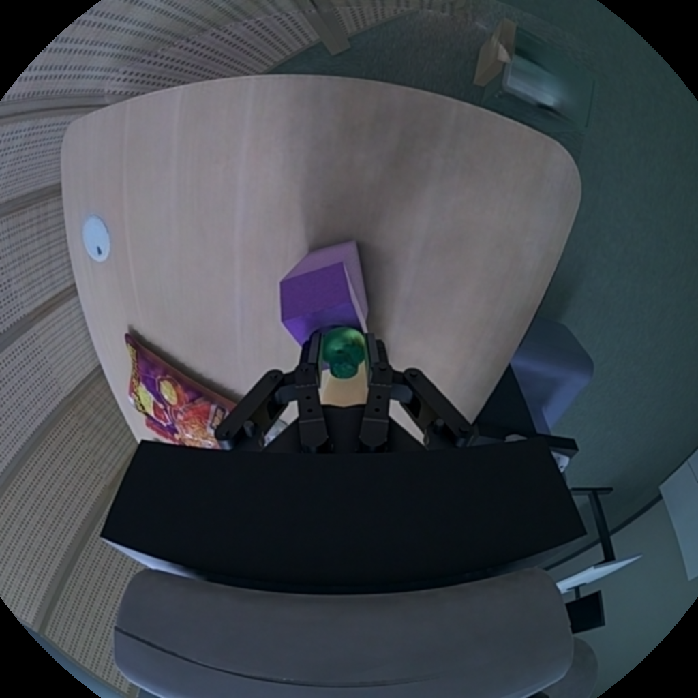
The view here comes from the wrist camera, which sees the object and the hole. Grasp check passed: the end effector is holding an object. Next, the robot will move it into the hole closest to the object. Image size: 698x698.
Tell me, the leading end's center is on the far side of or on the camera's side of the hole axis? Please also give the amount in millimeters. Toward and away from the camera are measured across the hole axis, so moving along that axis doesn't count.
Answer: 0.6 mm to the far side
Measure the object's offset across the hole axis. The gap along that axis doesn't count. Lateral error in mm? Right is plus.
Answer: 9.1 mm
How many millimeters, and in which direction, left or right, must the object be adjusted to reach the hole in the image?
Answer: 9.1 mm, left
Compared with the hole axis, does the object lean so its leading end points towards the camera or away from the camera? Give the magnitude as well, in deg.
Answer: 11° away
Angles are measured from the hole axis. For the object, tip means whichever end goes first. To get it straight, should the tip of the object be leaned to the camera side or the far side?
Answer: Lean it 11° to the camera side.
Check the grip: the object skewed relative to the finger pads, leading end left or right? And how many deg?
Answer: 1° left
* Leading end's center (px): x=343, y=341
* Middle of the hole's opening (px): x=330, y=337
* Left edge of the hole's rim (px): x=309, y=341
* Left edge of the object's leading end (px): x=323, y=342
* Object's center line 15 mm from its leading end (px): x=343, y=356
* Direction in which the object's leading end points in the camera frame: [-0.03, -0.76, 0.65]
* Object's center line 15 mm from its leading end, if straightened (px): x=346, y=358
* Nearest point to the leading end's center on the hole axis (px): x=331, y=342
